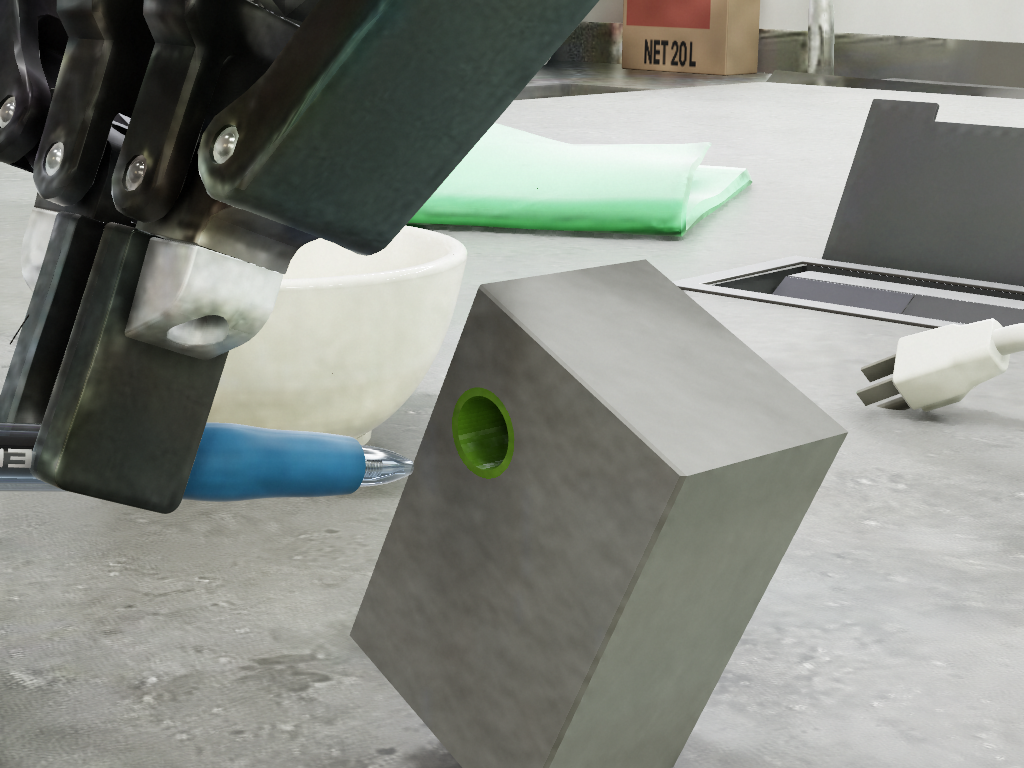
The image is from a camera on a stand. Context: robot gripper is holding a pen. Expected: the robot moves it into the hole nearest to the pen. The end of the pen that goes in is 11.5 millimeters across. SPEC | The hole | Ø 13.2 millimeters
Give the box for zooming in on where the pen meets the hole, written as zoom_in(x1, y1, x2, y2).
zoom_in(130, 230, 520, 620)
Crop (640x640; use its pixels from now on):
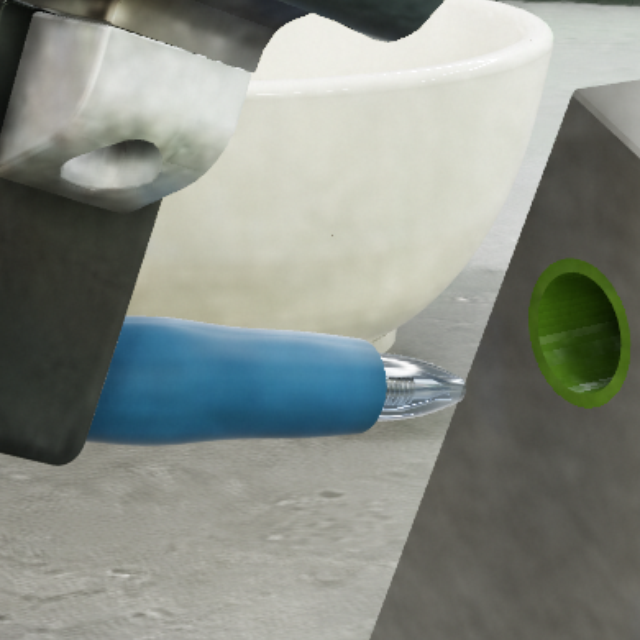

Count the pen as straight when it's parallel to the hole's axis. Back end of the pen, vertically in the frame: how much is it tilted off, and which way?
11°, up

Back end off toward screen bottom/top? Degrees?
Toward screen top, 11°

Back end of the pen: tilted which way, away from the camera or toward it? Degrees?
Toward the camera, 4°

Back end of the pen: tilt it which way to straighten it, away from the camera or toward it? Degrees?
Away from the camera, 4°

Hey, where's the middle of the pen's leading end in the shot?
x=456, y=387

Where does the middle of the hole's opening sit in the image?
x=578, y=333

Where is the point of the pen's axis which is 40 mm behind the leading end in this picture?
x=133, y=379

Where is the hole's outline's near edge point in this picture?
x=618, y=323

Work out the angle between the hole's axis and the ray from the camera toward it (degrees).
49°

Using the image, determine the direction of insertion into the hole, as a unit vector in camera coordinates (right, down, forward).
[0.73, -0.15, 0.67]

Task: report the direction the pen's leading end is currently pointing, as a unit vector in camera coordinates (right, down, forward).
[0.72, 0.05, 0.70]

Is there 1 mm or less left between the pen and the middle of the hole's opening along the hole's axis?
No

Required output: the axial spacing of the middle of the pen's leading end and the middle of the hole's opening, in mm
18 mm

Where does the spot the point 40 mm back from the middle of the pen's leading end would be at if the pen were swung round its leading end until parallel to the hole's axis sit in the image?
x=130, y=463

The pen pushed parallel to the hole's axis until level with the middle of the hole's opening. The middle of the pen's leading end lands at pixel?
x=583, y=358
